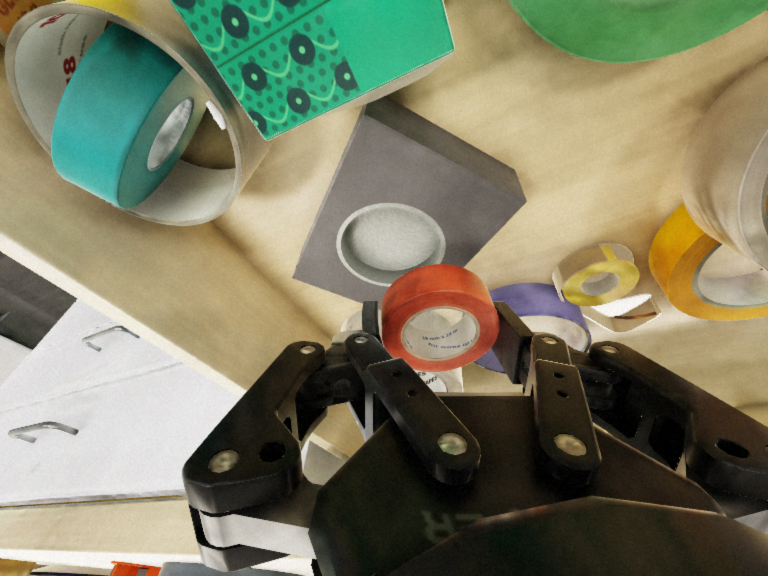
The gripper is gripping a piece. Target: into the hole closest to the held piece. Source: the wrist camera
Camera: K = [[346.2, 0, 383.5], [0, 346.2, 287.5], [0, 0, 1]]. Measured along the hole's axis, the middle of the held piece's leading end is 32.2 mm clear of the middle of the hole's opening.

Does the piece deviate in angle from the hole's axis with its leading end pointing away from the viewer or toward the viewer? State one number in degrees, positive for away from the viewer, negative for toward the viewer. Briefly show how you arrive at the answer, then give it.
If it were straight, the piece would be seen about 51° from end-on
It's seen about 43° from end-on
Its back end leans 51 - 43 = 8° toward the viewer, so its leading end points away from the viewer
=> 8
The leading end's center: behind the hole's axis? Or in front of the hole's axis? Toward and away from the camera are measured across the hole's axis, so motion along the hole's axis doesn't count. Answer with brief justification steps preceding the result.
Leading end at (434, 307), hole at (390, 249)
Gap along the axis ≈ 32.2 mm
Pushed straight in, it lands at (432, 263)
Its miss has a component of 13.3 px away from the viewer
Scale that way ≈ 1.35 px/mm
Offset = 13.3 / 1.35 = 9.9 mm
=> Behind
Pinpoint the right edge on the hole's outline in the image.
(441, 249)
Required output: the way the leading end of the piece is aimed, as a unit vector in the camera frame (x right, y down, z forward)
[-0.01, -0.63, 0.78]
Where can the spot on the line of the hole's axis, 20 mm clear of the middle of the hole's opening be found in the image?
(388, 275)
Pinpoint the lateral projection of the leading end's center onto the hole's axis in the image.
(387, 293)
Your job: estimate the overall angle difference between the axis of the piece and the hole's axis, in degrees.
10°
